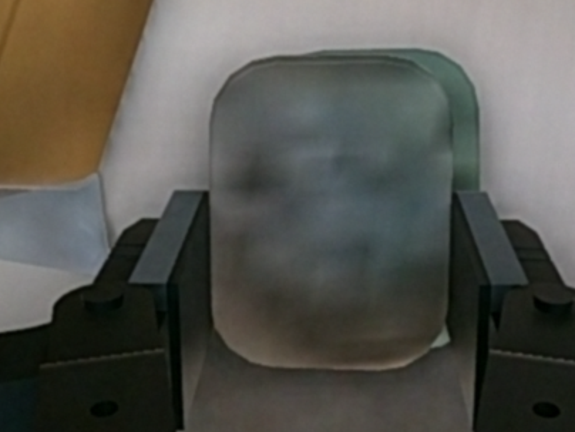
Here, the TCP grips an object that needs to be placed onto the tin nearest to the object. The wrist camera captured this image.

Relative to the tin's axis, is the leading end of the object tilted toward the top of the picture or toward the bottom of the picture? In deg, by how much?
19° up
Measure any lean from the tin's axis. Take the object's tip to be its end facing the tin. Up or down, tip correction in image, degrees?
Down 19°
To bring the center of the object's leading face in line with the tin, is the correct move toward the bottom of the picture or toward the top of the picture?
Up
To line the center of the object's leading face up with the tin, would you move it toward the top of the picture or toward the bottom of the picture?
Up
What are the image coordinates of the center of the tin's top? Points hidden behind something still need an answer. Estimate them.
[371, 195]
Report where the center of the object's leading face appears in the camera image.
[329, 211]
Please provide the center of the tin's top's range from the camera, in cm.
16.4 cm
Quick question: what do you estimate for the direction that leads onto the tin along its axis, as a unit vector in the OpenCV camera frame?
[-0.02, 0.13, 0.99]
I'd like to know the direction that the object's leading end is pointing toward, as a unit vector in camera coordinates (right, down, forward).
[-0.01, -0.19, 0.98]
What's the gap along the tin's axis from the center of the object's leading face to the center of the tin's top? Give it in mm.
Hard to tell when looking along the axis: about 0 to 15 mm. A side view would help.
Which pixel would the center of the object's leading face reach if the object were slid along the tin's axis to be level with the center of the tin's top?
[329, 210]
